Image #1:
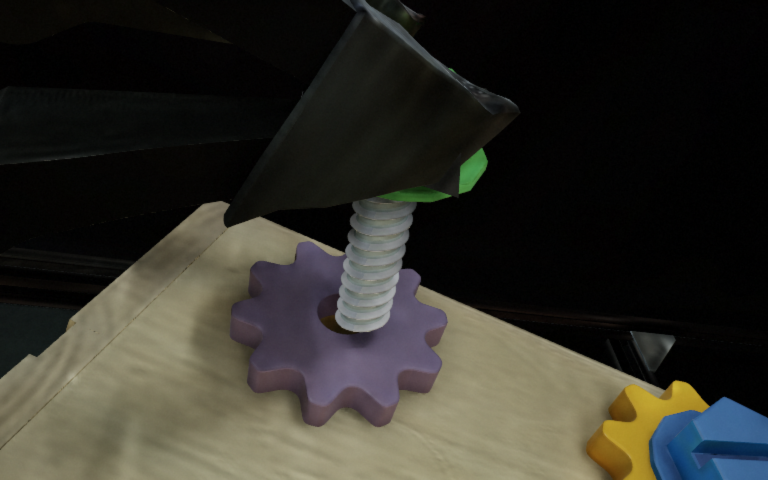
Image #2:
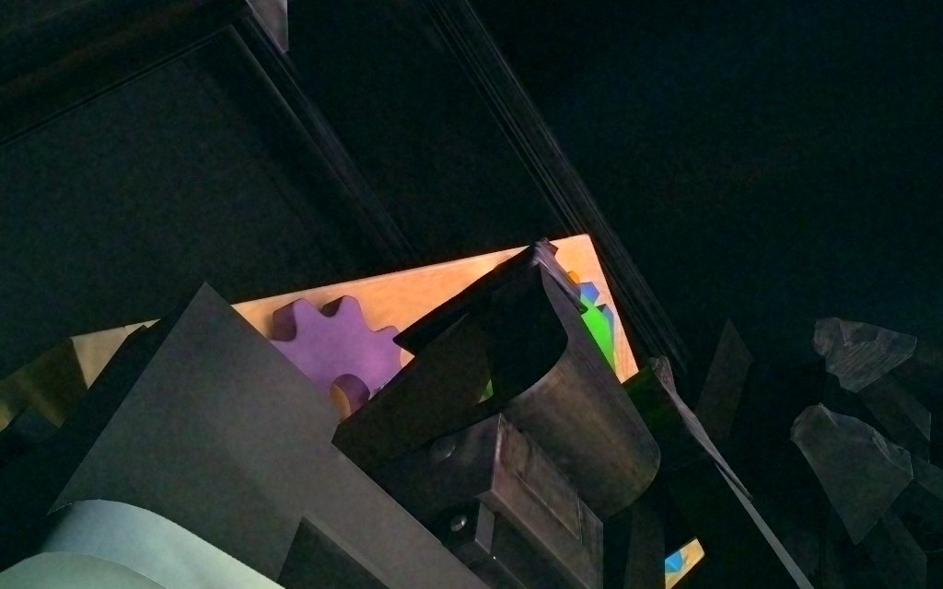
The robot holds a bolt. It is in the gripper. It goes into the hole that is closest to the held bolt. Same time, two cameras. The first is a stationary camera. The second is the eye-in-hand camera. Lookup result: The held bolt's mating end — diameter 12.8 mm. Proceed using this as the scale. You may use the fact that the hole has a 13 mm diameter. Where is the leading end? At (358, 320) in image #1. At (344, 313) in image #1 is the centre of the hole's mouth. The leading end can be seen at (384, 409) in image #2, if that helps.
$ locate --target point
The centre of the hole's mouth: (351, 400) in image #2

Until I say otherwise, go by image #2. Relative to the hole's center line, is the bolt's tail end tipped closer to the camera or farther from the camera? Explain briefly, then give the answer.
If it were straight, the bolt would be seen about 44° from end-on
It's seen about 41° from end-on
Its tail end leans 44 - 41 = 3° closer to the camera, so its leading end points farther from the camera
Answer: Closer

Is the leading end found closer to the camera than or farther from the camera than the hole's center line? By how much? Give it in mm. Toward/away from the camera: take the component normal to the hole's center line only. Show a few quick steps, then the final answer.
Image #2: leading end at (384, 409), hole at (351, 400)
Image #1: leading end at (358, 320), hole at (344, 313)
Let g be the gap along the axis, d the offset away from image #2's camera, and s the offset downward in image #2
s ≈ 4.5 mm
In image #2 it looks 6.6 mm out along the axis: 0.68 g + 0.74 d - 0.01 s = 6.6
In image #1 it looks 3.6 mm across the axis (right is positive): 0.97 d - 0.24 s = 3.6
Solving: g = 4.5 mm, d = 4.8 mm
Answer: Farther, 4.8 mm

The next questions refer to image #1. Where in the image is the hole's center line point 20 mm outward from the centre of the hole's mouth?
(359, 253)

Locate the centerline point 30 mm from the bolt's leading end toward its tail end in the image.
(378, 219)

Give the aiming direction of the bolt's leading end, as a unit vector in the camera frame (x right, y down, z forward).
[-0.16, 0.77, 0.62]

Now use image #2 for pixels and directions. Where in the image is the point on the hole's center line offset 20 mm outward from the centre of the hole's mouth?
(409, 380)

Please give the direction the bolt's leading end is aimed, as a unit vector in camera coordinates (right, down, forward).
[-0.69, 0.29, 0.66]

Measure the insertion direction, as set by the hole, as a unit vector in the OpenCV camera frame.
[-0.73, 0.30, 0.61]

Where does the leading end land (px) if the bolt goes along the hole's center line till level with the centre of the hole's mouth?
(371, 413)

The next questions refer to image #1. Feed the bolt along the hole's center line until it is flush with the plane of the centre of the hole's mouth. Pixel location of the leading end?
(354, 333)
